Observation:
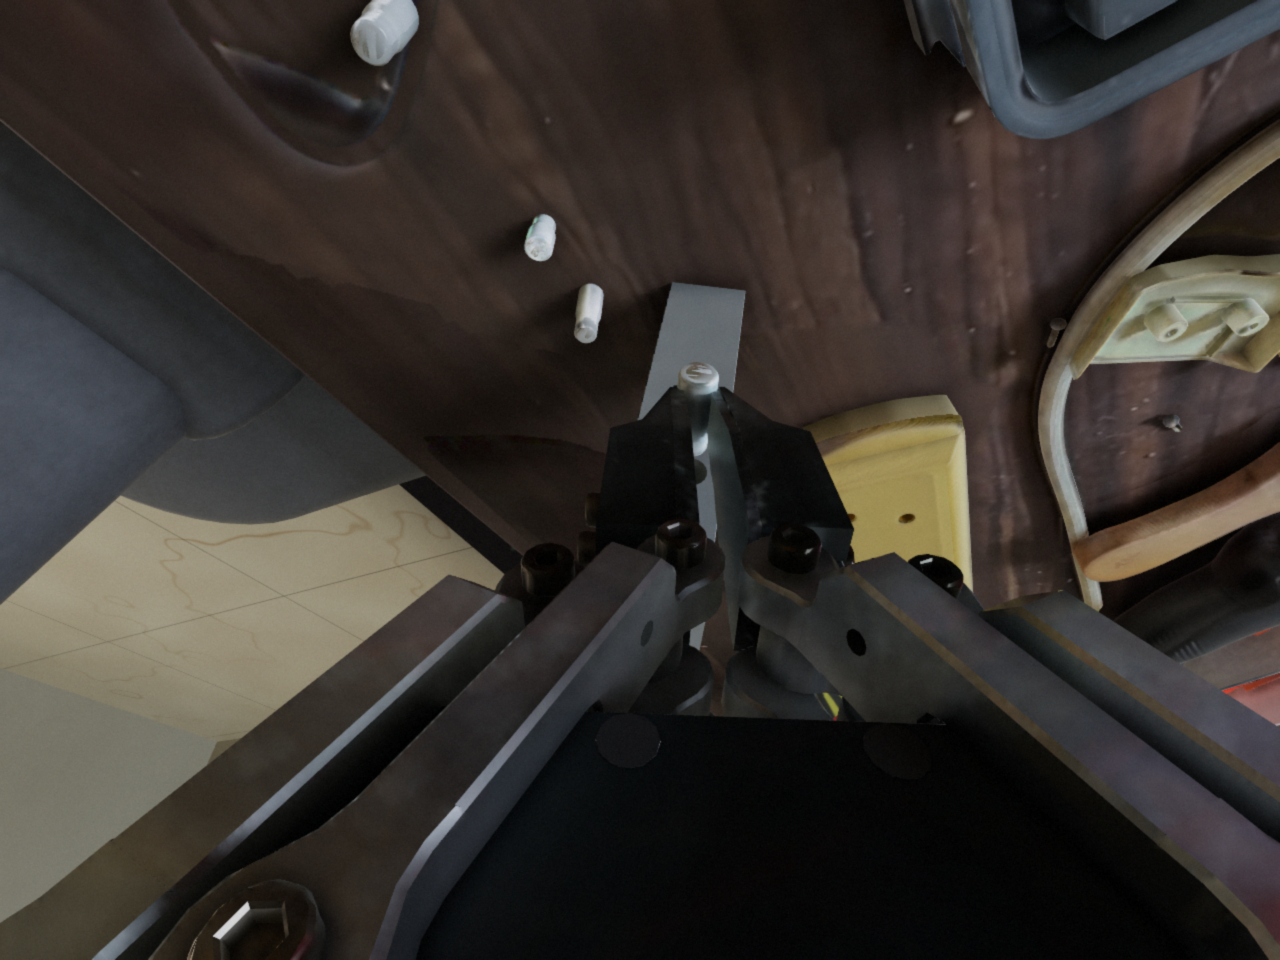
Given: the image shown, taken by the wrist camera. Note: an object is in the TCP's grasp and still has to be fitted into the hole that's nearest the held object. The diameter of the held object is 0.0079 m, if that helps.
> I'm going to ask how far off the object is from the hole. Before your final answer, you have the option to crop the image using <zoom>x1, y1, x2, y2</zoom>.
<zoom>550, 310, 810, 570</zoom>
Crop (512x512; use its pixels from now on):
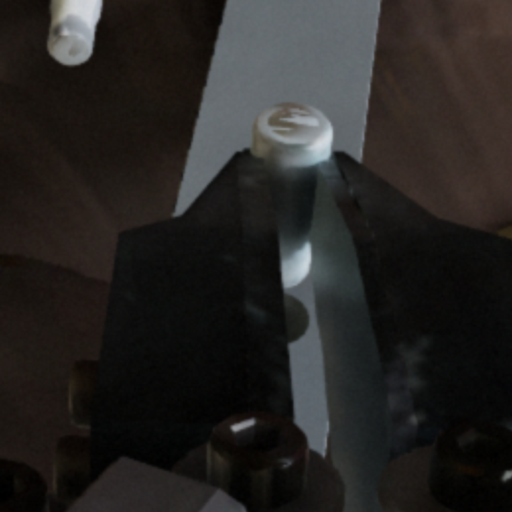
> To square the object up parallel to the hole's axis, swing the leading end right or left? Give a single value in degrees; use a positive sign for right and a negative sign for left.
-1
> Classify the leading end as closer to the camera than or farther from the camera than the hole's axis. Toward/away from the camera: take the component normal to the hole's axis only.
Closer
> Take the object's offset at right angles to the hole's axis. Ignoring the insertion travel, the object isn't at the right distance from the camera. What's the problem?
It's too close to the camera.
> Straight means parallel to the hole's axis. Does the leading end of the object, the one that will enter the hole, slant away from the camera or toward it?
toward
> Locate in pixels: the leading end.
[278, 269]
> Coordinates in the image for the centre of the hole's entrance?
[274, 317]
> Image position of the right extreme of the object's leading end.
[309, 272]
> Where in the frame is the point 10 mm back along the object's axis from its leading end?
[285, 198]
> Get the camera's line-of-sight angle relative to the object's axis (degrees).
48
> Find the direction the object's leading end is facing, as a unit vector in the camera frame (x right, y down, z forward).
[-0.02, 0.70, 0.71]
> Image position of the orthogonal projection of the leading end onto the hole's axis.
[287, 206]
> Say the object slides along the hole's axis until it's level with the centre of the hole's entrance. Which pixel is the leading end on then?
[265, 378]
